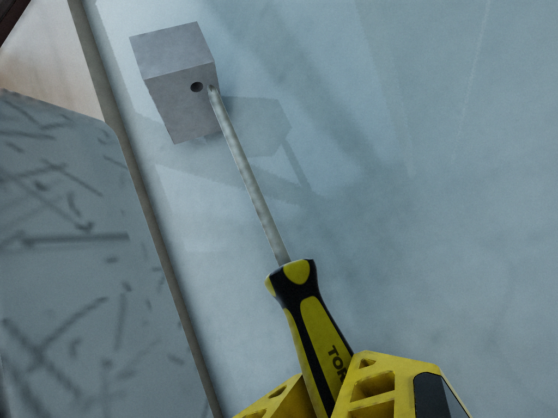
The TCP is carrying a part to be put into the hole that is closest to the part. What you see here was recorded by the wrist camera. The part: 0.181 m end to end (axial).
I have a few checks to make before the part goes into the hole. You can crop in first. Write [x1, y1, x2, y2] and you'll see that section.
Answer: [150, 30, 260, 140]
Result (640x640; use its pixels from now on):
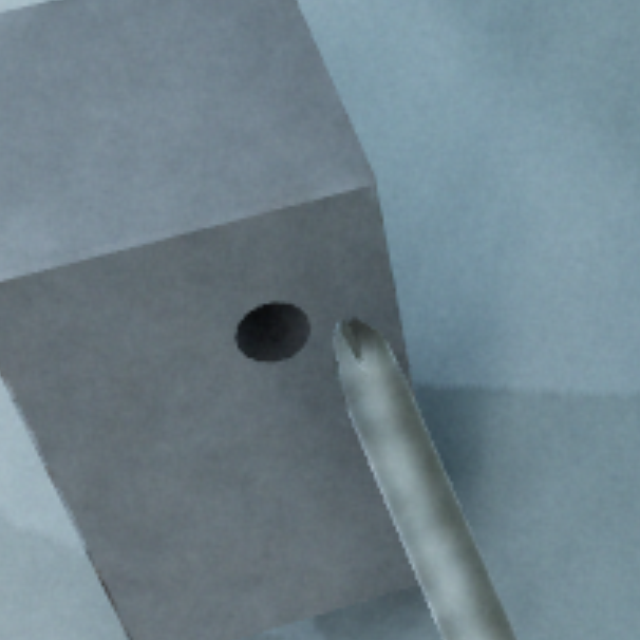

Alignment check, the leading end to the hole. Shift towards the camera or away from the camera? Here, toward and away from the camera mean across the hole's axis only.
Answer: Away

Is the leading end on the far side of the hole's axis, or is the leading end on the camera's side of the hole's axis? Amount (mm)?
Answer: Camera's side, 4 mm

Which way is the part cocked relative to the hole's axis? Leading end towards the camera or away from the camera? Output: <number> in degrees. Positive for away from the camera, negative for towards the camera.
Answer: -1

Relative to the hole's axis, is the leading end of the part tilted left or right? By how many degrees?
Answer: 0 degrees

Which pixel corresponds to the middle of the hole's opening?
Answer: (273,333)

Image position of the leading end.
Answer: (346,324)

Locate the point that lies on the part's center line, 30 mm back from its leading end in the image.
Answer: (471,620)

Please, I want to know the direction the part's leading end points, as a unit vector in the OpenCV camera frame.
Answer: [-0.39, -0.87, 0.31]

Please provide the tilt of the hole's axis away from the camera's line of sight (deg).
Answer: 45 degrees

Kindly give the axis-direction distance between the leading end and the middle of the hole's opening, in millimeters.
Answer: 5 mm

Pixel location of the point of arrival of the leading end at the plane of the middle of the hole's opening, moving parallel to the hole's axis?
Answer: (326,275)

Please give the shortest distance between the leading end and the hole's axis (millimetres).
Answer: 7 mm
